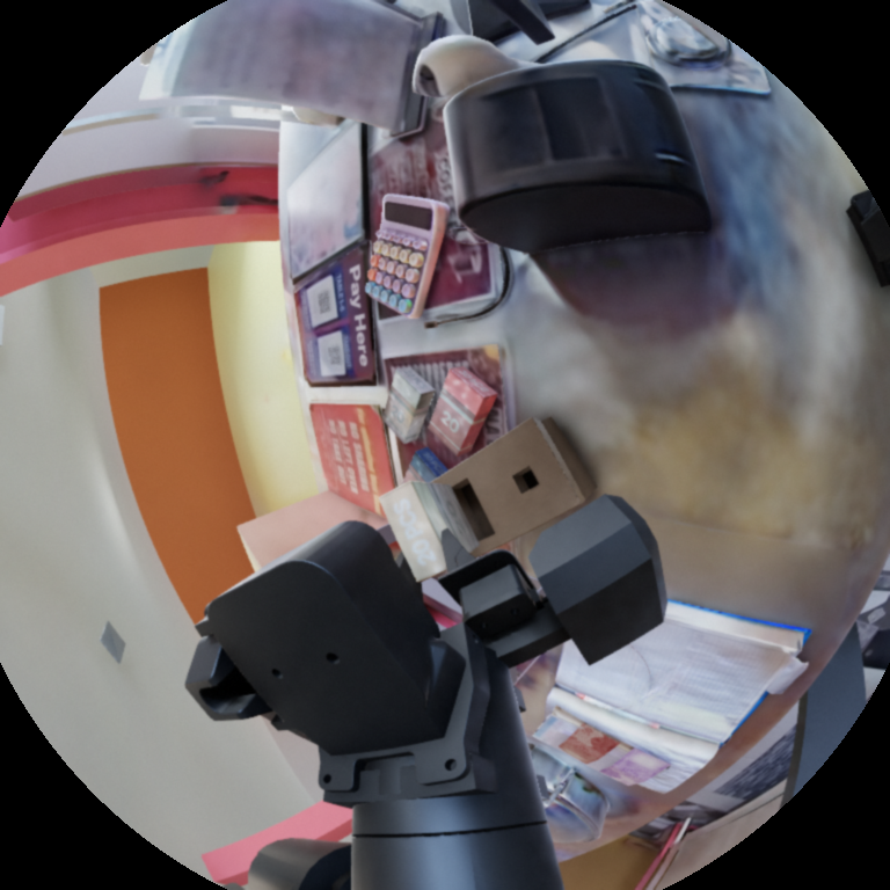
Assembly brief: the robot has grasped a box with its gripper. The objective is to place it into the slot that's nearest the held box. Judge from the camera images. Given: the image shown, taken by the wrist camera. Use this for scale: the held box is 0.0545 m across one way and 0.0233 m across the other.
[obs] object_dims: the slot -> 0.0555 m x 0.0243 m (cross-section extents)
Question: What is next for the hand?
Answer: Tilt the box's tail end 14° away from the camera, pivoting on its leading end. Move the box 4 mm up in the image. Then slide it straight in.
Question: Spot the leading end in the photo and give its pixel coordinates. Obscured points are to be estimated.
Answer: (452, 521)
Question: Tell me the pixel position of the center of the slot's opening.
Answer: (470, 511)
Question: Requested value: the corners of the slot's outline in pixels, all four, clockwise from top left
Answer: (446, 490), (467, 477), (495, 533), (473, 544)
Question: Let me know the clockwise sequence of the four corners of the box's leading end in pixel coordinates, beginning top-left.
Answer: (425, 497), (450, 484), (480, 545), (454, 557)
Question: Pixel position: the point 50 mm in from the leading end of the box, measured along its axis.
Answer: (433, 526)
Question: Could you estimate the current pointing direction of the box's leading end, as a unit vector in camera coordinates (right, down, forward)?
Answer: [0.28, 0.14, 0.95]
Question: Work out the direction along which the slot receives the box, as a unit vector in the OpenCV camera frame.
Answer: [0.49, 0.05, 0.87]
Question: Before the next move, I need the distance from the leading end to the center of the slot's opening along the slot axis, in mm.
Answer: 35 mm
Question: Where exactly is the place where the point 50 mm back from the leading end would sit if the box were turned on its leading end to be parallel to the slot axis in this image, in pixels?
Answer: (417, 531)
